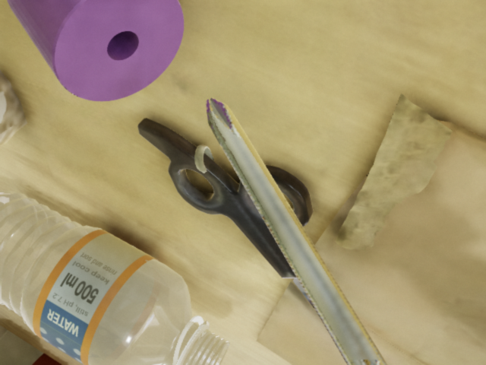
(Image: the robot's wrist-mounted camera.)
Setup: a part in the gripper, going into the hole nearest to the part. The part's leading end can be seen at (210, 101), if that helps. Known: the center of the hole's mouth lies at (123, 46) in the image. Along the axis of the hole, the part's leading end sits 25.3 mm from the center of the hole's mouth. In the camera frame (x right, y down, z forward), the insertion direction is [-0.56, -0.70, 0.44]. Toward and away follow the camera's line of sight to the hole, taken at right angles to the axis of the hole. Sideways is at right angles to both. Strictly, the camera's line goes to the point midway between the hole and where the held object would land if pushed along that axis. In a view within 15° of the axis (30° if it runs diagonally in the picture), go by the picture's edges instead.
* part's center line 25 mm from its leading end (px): (261, 187)
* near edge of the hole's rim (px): (114, 36)
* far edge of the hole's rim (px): (131, 55)
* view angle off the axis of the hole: 46°
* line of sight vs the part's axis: 54°
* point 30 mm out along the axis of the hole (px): (188, 128)
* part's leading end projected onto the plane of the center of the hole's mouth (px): (155, 35)
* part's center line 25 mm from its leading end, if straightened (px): (275, 178)
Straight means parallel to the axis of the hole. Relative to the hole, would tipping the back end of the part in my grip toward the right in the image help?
Yes
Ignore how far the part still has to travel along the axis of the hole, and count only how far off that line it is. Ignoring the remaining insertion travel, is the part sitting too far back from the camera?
Yes.
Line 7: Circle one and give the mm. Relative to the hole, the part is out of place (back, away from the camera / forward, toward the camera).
Back, away from the camera, 4.2 mm
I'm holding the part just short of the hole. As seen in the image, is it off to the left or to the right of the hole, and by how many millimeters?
To the right, 7.5 mm
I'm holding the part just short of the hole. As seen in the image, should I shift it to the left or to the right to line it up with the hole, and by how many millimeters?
To the left, 7.5 mm
